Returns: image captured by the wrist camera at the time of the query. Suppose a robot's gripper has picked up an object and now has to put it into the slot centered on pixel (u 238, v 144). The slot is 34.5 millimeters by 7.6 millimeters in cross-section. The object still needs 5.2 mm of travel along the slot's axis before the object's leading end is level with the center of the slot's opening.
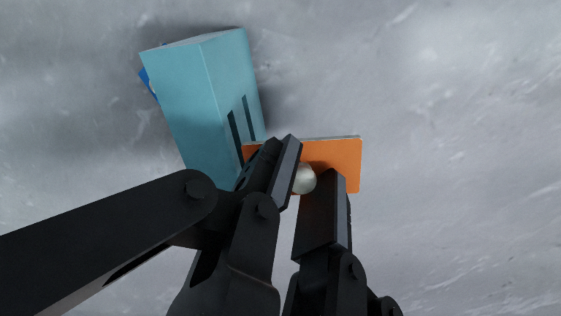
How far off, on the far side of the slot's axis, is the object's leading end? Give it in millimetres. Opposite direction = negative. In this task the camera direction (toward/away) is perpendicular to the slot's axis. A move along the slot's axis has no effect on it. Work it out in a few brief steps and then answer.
Leading end at (247, 170), slot at (238, 144)
Gap along the axis ≈ 5.2 mm
Pushed straight in, it lands at (237, 171)
Its miss has a component of 2.6 px towards the camera
Scale that way ≈ 0.76 px/mm
Offset = 2.6 / 0.76 = 3.4 mm
So: -3.4

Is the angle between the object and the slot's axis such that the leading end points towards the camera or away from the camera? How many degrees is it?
4° towards

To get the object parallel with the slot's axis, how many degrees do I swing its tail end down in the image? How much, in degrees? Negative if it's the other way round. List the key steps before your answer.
Leading end at (247, 170)
50 mm back along its center line: (353, 165)
If it were straight, that would be at (354, 166)
The difference has a component of 0.3 px up in the image
At about 2.22 px/mm, that's 0.3 / 2.22 = 0.1 mm
Its tail end leans asin(0.1 / 50) = 0° that way
So: 0

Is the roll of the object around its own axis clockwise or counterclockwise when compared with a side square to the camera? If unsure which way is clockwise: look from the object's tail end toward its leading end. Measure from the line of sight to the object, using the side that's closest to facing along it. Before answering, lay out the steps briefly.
Across its leading end, its midline runs from (240, 143) to (252, 194)
Square to the camera, that would run from (246, 139) to (248, 201)
So it's rolled about 34° counterclockwise
So: counterclockwise
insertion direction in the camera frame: [-0.98, 0.05, 0.21]
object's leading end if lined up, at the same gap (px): (248, 143)
